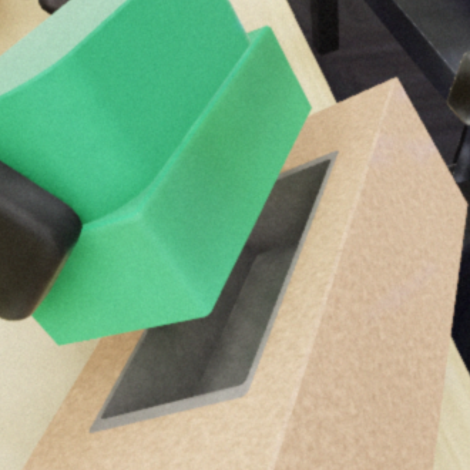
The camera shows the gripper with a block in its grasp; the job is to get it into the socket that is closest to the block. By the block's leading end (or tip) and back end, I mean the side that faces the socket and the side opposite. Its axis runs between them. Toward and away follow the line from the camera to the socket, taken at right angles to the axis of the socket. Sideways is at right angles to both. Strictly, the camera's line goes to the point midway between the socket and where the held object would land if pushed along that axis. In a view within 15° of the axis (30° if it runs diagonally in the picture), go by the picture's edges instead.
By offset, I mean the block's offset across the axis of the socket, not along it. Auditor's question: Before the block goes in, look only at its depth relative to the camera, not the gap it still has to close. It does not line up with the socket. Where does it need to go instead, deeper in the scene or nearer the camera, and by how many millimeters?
Deeper in the scene, 2.7 mm

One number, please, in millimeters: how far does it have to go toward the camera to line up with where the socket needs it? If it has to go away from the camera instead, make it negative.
-2.7 mm

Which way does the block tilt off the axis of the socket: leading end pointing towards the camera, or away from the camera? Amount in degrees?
3° away

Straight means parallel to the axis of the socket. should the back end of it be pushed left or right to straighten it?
left
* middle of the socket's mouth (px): (227, 275)
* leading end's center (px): (199, 211)
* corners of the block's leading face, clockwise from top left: (192, 144), (313, 105), (209, 315), (54, 346)
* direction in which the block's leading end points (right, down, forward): [0.41, 0.74, 0.53]
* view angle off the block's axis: 67°
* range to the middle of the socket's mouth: 14.9 cm
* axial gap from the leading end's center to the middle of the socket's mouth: 15.0 mm
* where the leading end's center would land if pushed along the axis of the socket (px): (244, 269)
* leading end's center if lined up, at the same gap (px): (181, 219)
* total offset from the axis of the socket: 4.3 mm
